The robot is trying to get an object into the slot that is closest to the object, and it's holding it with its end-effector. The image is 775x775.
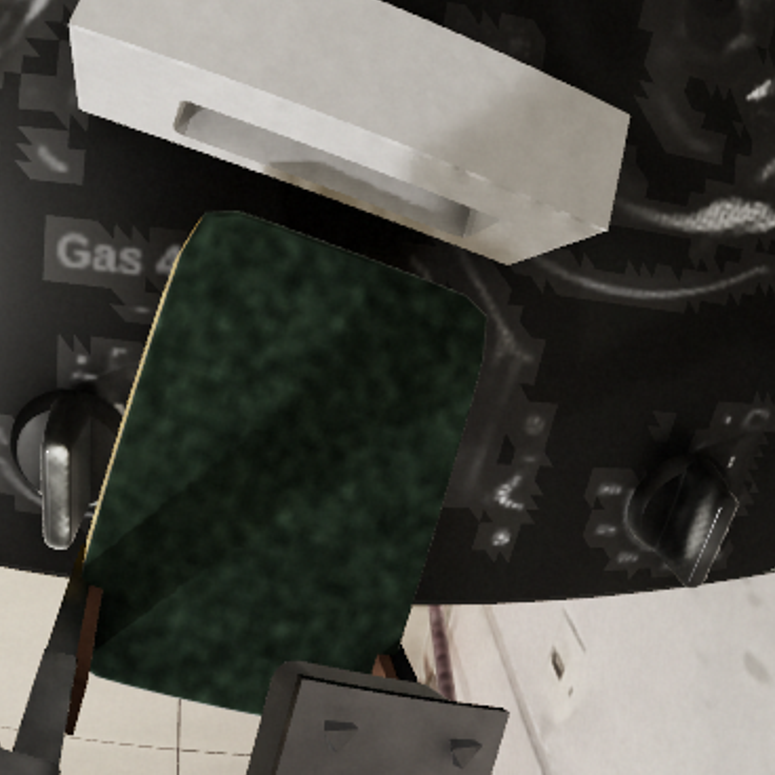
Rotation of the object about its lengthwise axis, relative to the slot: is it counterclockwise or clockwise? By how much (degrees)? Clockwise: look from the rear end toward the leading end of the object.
1° clockwise

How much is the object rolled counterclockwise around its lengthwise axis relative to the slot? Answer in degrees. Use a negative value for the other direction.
-1

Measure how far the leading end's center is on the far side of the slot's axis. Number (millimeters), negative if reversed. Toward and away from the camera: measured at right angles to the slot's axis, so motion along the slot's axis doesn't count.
13

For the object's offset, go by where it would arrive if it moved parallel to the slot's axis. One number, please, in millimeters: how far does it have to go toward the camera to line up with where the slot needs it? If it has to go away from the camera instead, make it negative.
+13 mm

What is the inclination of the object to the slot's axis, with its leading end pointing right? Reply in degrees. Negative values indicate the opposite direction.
0

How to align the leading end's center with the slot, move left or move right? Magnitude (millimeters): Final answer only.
8 mm left

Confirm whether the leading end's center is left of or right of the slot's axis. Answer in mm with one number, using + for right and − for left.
8
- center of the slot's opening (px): [334, 173]
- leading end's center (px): [345, 257]
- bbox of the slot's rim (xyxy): [172, 98, 503, 239]
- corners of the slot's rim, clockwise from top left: [179, 98], [503, 220], [463, 239], [172, 132]
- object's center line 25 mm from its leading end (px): [315, 356]
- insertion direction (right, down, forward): [0.28, -0.94, 0.18]
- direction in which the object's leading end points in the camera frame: [0.28, -0.94, 0.17]
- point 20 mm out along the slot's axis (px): [308, 254]
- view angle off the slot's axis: 71°
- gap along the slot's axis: 15 mm
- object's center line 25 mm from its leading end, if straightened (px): [315, 356]
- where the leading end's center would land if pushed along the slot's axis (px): [362, 200]
